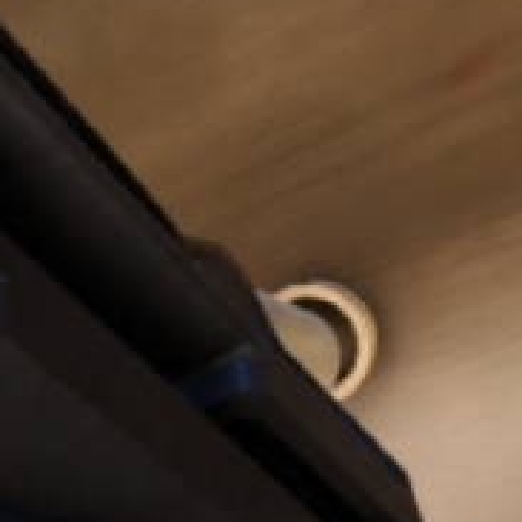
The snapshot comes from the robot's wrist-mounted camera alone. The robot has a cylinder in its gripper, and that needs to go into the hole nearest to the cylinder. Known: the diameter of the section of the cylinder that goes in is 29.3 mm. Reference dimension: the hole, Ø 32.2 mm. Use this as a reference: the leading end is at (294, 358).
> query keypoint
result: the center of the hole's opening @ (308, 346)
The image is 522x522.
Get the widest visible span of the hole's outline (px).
100
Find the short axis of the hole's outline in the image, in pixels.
95
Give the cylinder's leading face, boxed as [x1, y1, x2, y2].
[250, 310, 341, 407]
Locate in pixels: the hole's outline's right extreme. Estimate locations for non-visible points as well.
(358, 349)
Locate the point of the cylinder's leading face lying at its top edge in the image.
(299, 310)
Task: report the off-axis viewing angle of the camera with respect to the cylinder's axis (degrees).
20.9
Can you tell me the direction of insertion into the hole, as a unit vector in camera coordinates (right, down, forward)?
[0.32, -0.09, 0.94]
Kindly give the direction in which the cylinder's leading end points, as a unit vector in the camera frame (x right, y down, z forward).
[0.44, 0.17, 0.88]
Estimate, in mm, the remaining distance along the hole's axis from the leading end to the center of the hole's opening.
Hard to tell from this far: about 2 to 30 mm. A closer look would settle it.
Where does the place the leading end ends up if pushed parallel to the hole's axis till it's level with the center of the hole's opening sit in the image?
(308, 346)
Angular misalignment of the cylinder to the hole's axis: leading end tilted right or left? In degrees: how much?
Can't tell exactly from this view: probably between 15.0° left and 13.0° right. I'd look again from closer, or from another side.
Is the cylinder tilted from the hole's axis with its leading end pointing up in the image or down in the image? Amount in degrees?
Can't tell exactly from this view: somewhere between 3.0° down and 32.0° down. I'd look again from closer, or from another side.
